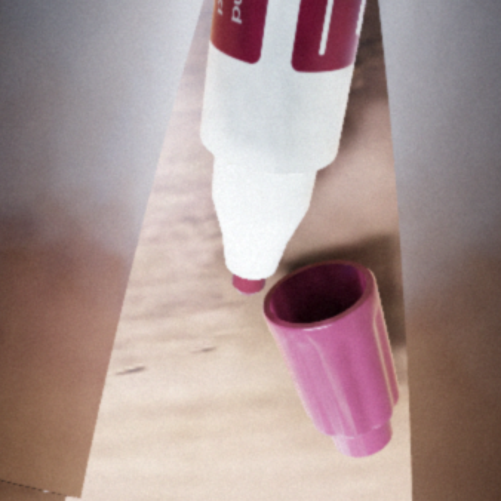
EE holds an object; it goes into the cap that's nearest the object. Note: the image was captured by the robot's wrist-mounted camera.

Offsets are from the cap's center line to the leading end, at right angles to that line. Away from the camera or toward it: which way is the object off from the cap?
away
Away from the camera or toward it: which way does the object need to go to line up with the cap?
toward
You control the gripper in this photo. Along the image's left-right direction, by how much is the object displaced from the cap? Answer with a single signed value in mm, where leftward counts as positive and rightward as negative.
+9 mm
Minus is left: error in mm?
-9 mm
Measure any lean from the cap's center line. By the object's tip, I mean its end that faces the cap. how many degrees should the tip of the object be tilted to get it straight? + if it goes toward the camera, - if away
+11°
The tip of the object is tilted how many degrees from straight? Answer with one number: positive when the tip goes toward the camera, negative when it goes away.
-11°
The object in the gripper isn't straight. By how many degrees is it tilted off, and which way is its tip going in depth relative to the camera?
11°, tip away from the camera
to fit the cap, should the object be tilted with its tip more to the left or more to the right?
right
